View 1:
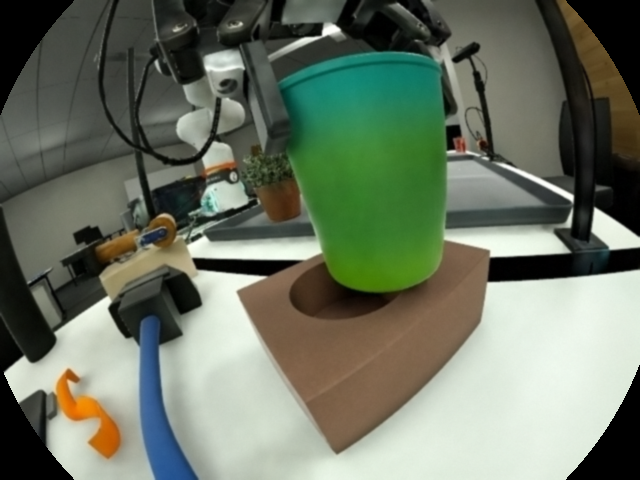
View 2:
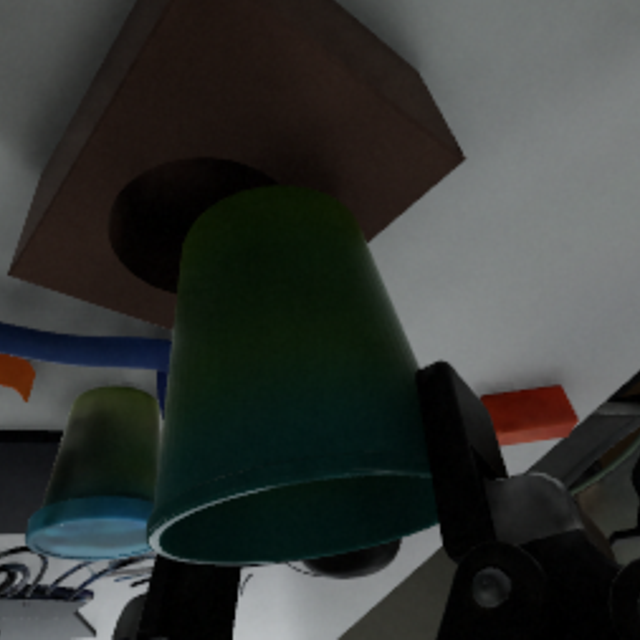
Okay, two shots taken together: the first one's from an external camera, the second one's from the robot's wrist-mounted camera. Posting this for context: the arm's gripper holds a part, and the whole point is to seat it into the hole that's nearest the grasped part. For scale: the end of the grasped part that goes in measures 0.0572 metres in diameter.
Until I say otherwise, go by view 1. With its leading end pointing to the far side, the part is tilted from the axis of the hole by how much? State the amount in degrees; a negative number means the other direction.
4

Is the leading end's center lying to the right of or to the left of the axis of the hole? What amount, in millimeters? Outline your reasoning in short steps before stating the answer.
Leading end at (384, 259), hole at (346, 280)
Gap along the axis ≈ 9.2 mm
Pushed straight in, it lands at (386, 276)
Its miss has a component of 40.1 px right
Scale that way ≈ 2.08 px/mm
Offset = 40.1 / 2.08 = 19.3 mm
Answer: Right, 19.3 mm

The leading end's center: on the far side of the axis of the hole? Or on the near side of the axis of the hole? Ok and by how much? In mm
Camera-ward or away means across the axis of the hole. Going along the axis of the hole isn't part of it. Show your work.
View 1: leading end at (384, 259), hole at (346, 280)
View 2: leading end at (272, 248), hole at (207, 236)
Let g be the gap along the axis, d the offset away from view 1's camera, and s the offset to the right in view 1
s ≈ 19.3 mm
In view 1 it looks 5.7 mm out along the axis: 0.87 g + 0.5 d - 0.05 s = 5.7
In view 2 it looks 3.2 mm out along the axis: 0.69 g - 0.67 d - 0.26 s = 3.2
Solving: g = 9.2 mm, d = -2.7 mm
Answer: Near side, 2.7 mm

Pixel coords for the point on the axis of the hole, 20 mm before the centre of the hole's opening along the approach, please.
(339, 242)

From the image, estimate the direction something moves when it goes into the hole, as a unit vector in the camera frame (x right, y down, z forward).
[0.22, 0.92, 0.33]

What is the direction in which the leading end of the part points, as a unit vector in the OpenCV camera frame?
[0.22, 0.89, 0.39]

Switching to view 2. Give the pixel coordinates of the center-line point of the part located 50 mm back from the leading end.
(296, 406)

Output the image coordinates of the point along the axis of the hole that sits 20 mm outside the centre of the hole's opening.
(207, 286)

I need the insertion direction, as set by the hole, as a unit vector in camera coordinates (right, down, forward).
[-0.10, -0.74, 0.66]

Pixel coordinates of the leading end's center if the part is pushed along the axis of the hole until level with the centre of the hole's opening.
(269, 226)
